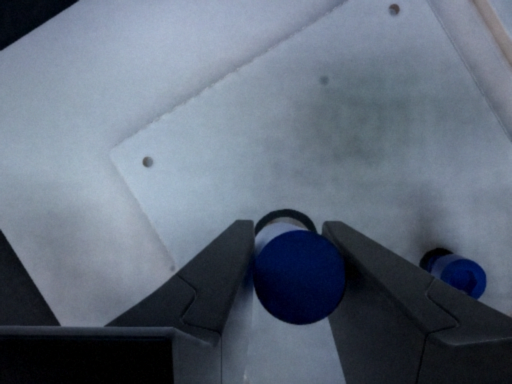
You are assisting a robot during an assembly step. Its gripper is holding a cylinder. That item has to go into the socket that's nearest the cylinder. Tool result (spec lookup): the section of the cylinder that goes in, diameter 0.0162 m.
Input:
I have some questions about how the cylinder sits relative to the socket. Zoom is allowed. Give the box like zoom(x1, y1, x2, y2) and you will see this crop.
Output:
zoom(200, 170, 410, 380)
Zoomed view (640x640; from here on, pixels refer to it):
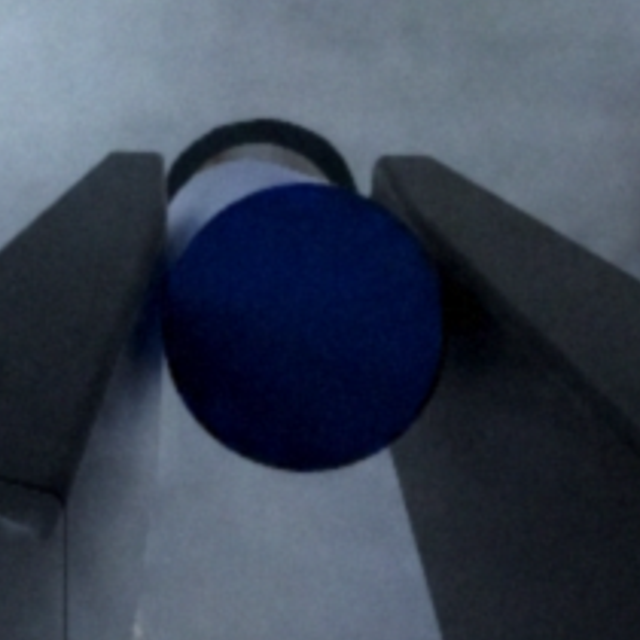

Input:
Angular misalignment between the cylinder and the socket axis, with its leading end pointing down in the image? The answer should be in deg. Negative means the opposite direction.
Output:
5

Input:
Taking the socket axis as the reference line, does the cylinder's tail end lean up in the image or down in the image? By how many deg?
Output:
Up, 5 degrees

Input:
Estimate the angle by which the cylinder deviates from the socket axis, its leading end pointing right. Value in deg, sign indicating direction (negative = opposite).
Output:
-2

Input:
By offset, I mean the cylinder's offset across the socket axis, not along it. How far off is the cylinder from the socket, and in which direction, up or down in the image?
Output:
1.0 mm up

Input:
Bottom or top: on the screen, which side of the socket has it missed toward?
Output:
top
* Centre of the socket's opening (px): (258, 225)
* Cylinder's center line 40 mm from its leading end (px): (287, 303)
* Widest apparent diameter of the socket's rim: 165 px
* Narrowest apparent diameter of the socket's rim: 161 px
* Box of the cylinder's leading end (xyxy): [158, 159, 336, 338]
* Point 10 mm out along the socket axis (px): (262, 241)

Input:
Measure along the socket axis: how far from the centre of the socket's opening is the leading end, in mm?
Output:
Unclear when looking along the axis: about 10 to 26 mm. A side view would help.
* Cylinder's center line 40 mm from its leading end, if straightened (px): (264, 359)
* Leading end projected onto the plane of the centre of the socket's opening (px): (242, 215)
